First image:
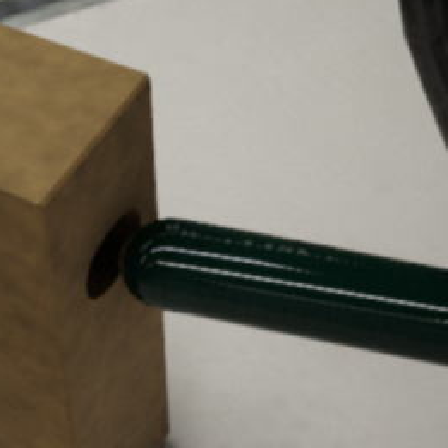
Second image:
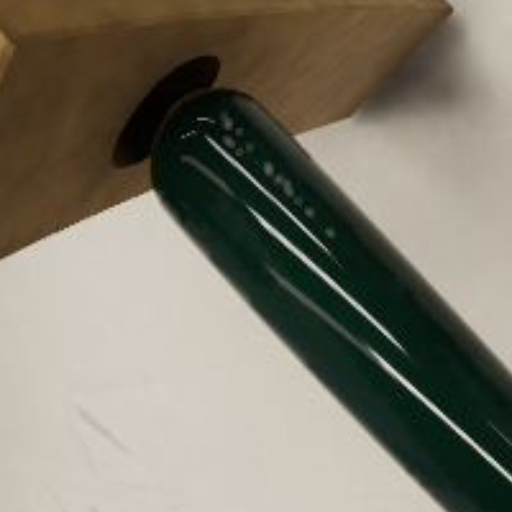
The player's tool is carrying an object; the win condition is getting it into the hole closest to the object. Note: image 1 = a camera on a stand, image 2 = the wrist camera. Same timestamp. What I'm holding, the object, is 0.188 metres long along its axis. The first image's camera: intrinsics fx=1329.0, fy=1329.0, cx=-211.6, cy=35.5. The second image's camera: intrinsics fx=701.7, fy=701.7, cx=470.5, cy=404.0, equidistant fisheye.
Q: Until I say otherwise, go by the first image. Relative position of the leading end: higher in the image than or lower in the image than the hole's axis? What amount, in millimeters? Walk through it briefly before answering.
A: Leading end at [126, 254], hole at [114, 254]
Gap along the axis ≈ 1.7 mm
Pushed straight in, it lands at [116, 250]
Its miss has a component of 4.5 px up in the image
Scale that way ≈ 6.8 px/mm
Offset = 4.5 / 6.8 = 0.7 mm
Answer: higher, 0.7 mm
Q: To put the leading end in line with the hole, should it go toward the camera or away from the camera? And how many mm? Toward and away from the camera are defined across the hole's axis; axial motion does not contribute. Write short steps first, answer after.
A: The first image: leading end at [126, 254], hole at [114, 254]
The second image: leading end at [176, 120], hole at [165, 113]
Let g be the gap along the axis, d the offset away from the first image's camera, and s the offset downward in the first image
s ≈ -0.7 mm
In the first image it looks 1.6 mm out along the axis: 0.93 g + 0.36 d = 1.6
In the second image it looks 0.4 mm across the axis (right is positive): 0.95 d - 0.32 s = 0.4
Solving: g = 1.6 mm, d = 0.2 mm
Answer: toward, 0.2 mm
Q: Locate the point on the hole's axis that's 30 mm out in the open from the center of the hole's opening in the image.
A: [314, 341]
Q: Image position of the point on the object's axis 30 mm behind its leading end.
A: [338, 296]
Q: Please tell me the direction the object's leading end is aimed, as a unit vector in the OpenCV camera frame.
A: [-0.78, -0.08, 0.63]
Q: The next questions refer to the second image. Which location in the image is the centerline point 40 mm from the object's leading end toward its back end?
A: [453, 418]
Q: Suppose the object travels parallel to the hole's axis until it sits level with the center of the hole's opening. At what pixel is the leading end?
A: [166, 108]
